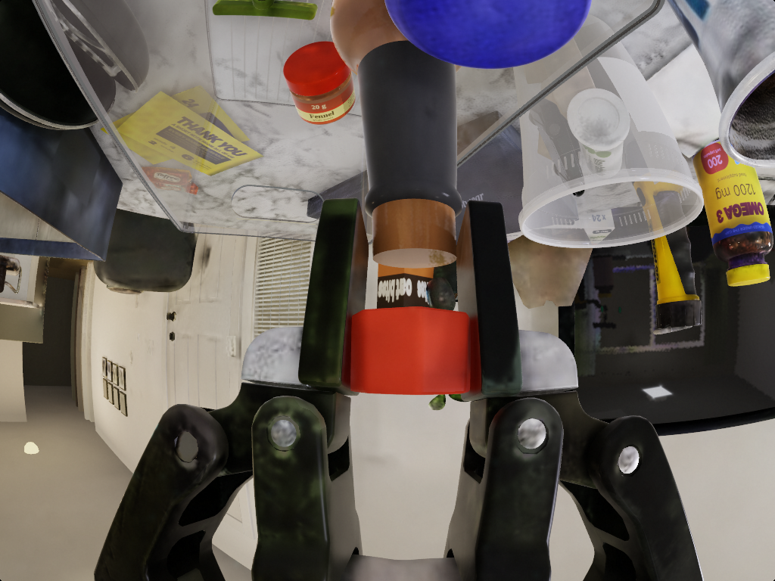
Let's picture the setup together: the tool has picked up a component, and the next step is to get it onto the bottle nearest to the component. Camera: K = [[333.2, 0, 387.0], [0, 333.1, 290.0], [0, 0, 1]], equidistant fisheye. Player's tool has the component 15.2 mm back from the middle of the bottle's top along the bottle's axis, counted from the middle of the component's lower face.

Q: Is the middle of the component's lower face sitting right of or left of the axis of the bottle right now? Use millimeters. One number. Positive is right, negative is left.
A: -0.9
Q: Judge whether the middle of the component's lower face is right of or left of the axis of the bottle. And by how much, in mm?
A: 0.9 mm left
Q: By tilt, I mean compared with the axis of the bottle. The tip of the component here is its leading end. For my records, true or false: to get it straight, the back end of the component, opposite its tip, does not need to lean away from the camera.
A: False
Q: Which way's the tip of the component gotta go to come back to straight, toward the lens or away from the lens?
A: Toward
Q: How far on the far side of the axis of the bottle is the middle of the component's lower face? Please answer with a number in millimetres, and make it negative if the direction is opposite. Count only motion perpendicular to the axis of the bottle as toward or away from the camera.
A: -13.1
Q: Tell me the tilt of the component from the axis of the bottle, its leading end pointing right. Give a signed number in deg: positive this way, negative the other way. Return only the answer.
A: +0.2
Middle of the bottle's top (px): (414, 259)
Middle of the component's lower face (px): (410, 320)
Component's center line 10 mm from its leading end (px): (409, 371)
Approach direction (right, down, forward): [0.01, -0.99, 0.14]
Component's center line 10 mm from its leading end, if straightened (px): (410, 371)
